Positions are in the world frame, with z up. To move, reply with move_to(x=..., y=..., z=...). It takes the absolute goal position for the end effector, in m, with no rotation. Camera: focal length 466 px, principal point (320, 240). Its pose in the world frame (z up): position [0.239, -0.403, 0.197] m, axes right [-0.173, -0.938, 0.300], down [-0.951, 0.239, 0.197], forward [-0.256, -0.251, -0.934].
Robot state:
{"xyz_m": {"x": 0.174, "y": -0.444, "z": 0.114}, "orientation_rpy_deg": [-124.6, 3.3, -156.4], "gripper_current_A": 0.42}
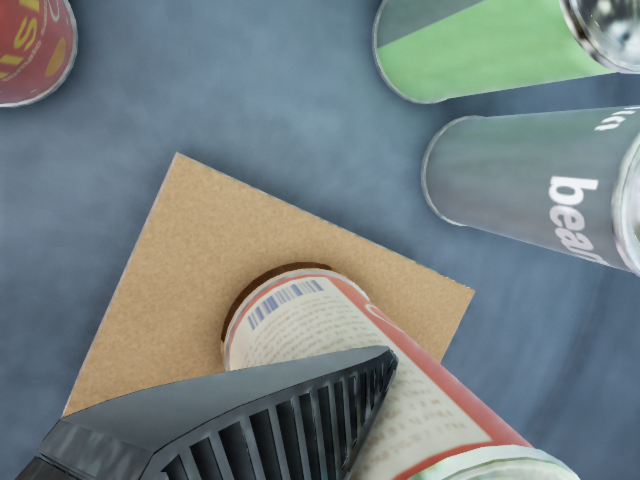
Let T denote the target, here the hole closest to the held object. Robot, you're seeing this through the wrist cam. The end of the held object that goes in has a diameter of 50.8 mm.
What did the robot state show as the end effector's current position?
{"x": 0.174, "y": -0.444, "z": 0.114}
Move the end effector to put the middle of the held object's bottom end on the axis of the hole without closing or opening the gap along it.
move_to(x=0.173, y=-0.444, z=0.114)
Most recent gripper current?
0.42 A
